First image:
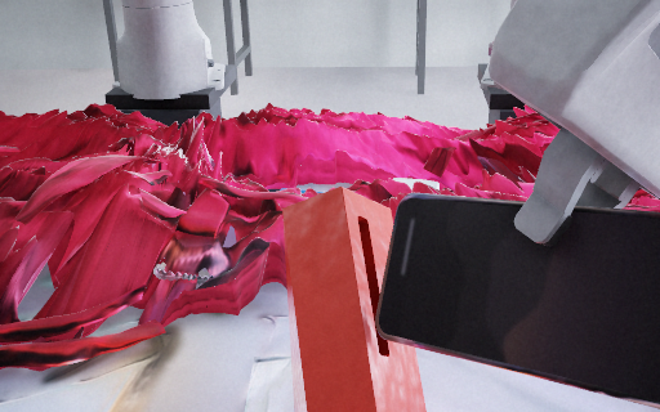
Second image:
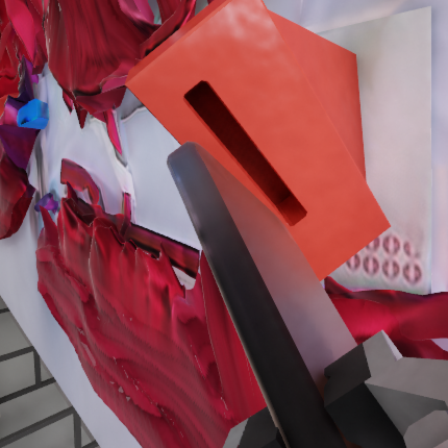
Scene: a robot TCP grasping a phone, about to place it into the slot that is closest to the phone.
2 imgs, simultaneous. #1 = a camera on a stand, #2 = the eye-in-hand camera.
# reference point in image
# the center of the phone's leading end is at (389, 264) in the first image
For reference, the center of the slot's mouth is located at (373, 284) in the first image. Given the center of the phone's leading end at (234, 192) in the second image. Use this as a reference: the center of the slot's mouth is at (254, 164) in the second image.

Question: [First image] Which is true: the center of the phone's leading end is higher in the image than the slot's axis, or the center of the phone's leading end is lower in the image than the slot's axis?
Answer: Higher
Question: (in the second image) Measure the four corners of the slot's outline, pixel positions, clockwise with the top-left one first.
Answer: (180, 97), (204, 77), (309, 213), (290, 228)
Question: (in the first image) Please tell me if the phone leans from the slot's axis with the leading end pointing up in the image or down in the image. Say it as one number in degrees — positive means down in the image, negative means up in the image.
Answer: -22
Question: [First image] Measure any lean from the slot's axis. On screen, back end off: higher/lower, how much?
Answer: Lower, 22°
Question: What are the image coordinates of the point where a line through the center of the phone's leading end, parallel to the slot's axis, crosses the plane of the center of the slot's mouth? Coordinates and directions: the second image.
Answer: (225, 175)
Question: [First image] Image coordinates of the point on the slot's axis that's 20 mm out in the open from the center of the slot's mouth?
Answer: (404, 275)
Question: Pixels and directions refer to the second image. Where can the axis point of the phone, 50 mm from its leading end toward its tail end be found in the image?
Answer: (294, 300)
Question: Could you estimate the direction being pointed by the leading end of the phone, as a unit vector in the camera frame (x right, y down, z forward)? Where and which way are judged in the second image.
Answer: [-0.46, -0.73, 0.51]
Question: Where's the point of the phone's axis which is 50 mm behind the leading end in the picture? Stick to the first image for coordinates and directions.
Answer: (472, 278)
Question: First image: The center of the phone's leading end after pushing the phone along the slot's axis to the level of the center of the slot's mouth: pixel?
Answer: (360, 273)
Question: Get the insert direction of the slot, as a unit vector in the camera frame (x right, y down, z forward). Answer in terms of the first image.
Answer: [-0.82, 0.30, 0.48]
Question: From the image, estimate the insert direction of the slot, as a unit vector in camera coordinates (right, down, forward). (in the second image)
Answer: [-0.33, -0.47, 0.82]
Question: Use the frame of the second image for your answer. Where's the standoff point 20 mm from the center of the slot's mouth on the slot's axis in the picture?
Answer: (267, 181)
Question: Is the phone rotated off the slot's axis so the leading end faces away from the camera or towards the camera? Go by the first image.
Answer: Away
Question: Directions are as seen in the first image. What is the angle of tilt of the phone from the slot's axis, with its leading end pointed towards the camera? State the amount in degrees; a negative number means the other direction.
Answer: -11
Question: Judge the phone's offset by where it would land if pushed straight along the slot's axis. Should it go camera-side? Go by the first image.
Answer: No.
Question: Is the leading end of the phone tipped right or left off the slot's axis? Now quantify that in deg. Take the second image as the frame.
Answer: Left, 10 degrees
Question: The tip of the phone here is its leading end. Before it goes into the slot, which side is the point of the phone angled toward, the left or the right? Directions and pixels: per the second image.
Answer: It's angled toward the left.
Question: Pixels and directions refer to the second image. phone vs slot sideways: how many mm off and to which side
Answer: 12.9 mm, left
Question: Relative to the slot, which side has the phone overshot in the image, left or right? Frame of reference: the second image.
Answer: Left
